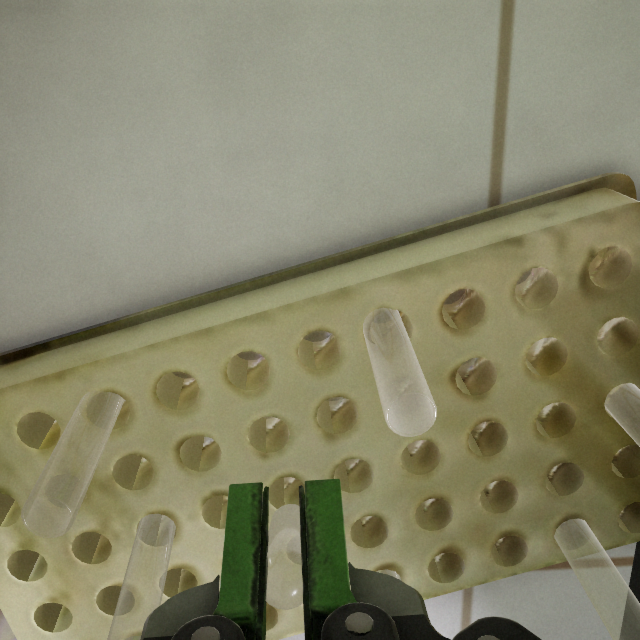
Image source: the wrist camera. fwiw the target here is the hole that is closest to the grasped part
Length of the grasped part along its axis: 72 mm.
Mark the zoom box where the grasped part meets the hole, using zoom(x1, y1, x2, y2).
zoom(180, 380, 440, 640)
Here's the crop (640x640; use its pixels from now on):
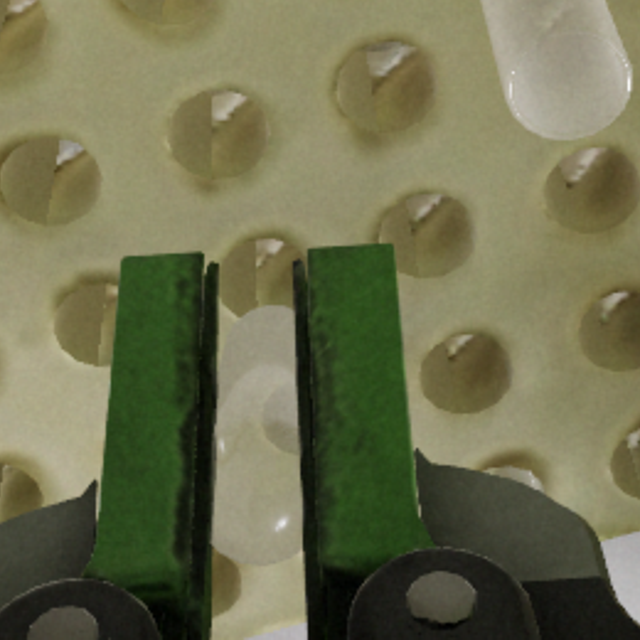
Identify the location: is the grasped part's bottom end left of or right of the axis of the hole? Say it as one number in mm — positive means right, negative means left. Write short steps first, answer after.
Leading end at (272, 354), hole at (265, 281)
Gap along the axis ≈ 14.6 mm
Pushed straight in, it lands at (269, 281)
Its miss has a component of 4.3 px right
Scale that way ≈ 8.07 px/mm
Offset = 4.3 / 8.07 = 0.5 mm
Final answer: 0.5
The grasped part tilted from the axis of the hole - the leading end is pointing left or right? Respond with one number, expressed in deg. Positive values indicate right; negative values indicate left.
1
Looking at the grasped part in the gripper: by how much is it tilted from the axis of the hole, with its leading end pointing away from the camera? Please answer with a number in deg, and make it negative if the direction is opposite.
28
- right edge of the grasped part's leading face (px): (321, 352)
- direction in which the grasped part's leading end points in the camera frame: [-0.03, 0.12, 0.99]
